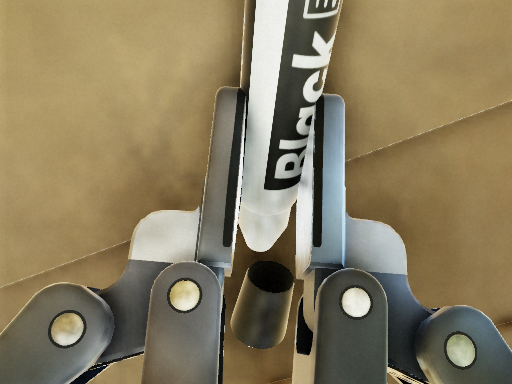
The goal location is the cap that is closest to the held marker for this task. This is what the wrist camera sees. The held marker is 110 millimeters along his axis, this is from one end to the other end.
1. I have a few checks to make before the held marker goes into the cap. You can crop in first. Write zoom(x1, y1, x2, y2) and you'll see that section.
zoom(120, 50, 390, 320)
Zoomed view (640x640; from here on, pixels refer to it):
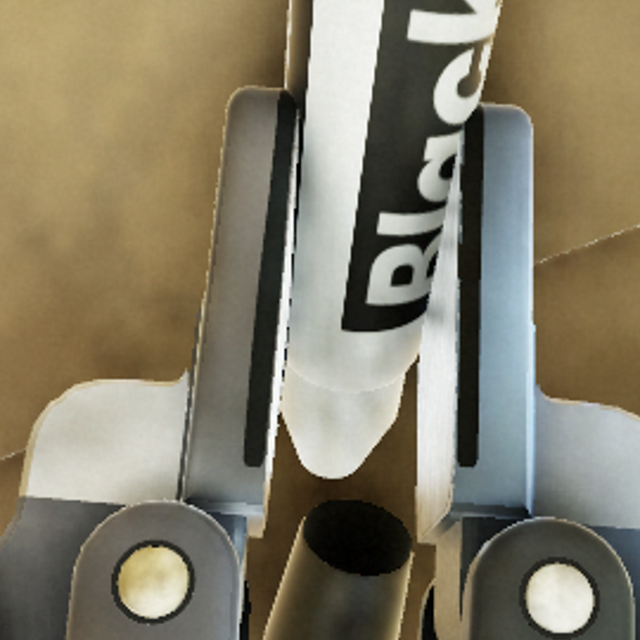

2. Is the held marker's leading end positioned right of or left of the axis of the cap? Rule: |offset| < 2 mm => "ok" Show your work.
Leading end at (330, 453), cap at (357, 537)
Gap along the axis ≈ 12.7 mm
Pushed straight in, it lands at (313, 529)
Its miss has a component of 44.1 px left
Scale that way ≈ 7.57 px/mm
Offset = 44.1 / 7.57 = 5.8 mm
Answer: left

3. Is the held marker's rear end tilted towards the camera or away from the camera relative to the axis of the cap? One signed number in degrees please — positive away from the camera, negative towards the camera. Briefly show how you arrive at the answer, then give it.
If it were straight, the held marker would be seen about 54° from end-on
It's seen about 41° from end-on
Its rear end leans 54 - 41 = 13° towards the camera, so its leading end points away from the camera
Answer: -13

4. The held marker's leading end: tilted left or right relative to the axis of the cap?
right

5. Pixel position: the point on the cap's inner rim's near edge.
(349, 574)

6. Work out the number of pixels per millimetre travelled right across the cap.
7.6

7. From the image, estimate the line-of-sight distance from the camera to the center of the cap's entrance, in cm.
13.2 cm

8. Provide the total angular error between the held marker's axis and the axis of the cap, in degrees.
14
